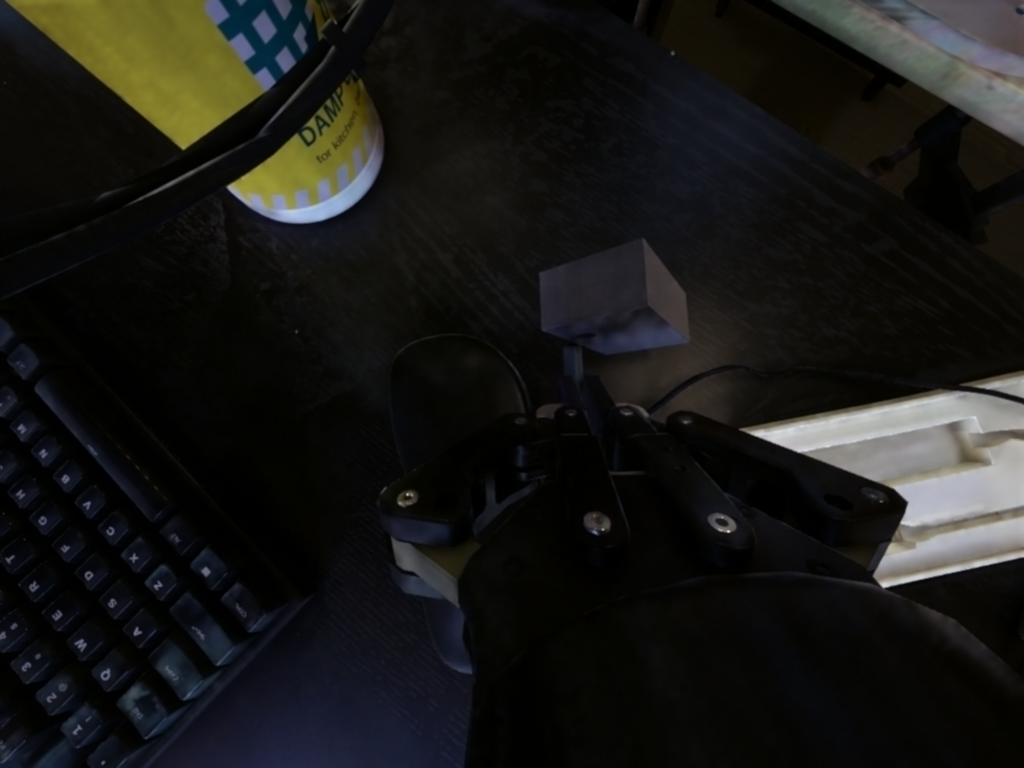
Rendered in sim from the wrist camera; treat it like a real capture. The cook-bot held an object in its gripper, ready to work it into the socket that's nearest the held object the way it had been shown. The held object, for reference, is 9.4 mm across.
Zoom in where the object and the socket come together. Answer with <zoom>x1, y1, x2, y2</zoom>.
<zoom>540, 310, 640, 410</zoom>
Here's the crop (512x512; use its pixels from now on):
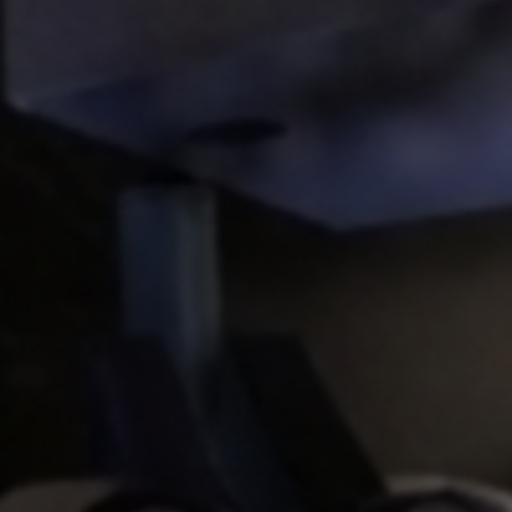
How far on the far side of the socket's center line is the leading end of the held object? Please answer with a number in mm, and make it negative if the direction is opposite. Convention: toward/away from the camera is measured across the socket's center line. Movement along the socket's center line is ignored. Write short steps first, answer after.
Leading end at [164, 176], socket at [234, 133]
Gap along the axis ≈ 3.0 mm
Pushed straight in, it lands at [162, 146]
Its miss has a component of 8.2 px to the far side
Scale that way ≈ 2.54 px/mm
Offset = 8.2 / 2.54 = 3.2 mm
=> 3.2
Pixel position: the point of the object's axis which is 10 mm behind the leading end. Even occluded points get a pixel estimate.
[169, 276]
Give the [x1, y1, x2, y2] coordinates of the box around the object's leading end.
[121, 166, 207, 185]
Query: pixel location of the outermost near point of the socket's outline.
[235, 119]
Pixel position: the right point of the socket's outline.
[288, 129]
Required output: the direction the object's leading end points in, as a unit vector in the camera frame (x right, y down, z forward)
[-0.03, -0.99, 0.11]
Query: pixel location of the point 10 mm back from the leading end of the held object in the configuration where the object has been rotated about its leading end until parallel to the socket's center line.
[168, 275]
